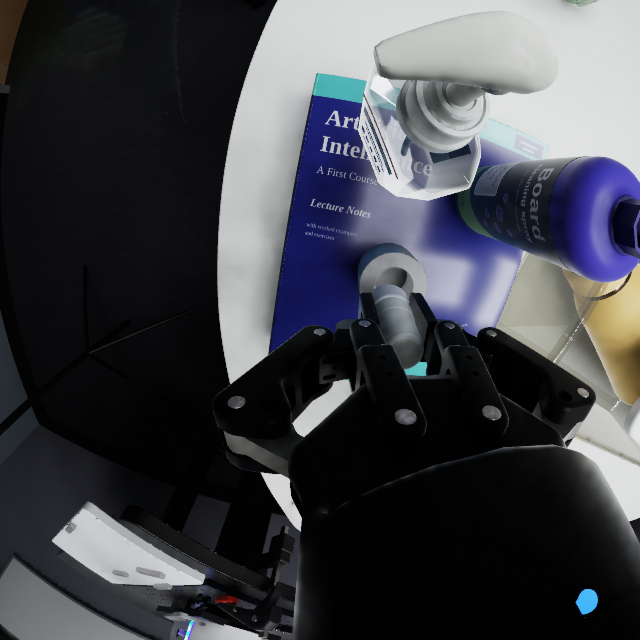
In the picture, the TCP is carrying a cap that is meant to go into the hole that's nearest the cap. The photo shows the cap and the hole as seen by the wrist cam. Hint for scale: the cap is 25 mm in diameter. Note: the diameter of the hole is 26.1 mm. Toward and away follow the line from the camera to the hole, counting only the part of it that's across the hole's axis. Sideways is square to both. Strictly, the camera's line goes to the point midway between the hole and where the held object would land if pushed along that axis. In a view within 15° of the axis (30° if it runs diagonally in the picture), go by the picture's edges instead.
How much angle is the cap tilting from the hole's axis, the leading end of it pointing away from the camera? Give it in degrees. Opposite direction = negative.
-5
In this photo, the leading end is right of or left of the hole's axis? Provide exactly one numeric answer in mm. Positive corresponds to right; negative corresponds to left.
-7.6
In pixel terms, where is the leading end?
[386, 304]
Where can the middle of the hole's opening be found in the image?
[393, 286]
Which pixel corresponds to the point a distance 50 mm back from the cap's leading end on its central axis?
[403, 352]
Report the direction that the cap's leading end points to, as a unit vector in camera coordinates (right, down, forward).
[0.04, -0.46, 0.88]
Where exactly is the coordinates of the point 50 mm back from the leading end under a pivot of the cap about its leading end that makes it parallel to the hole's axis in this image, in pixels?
[398, 346]
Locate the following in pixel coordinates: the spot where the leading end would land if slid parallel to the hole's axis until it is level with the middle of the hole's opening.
[382, 290]
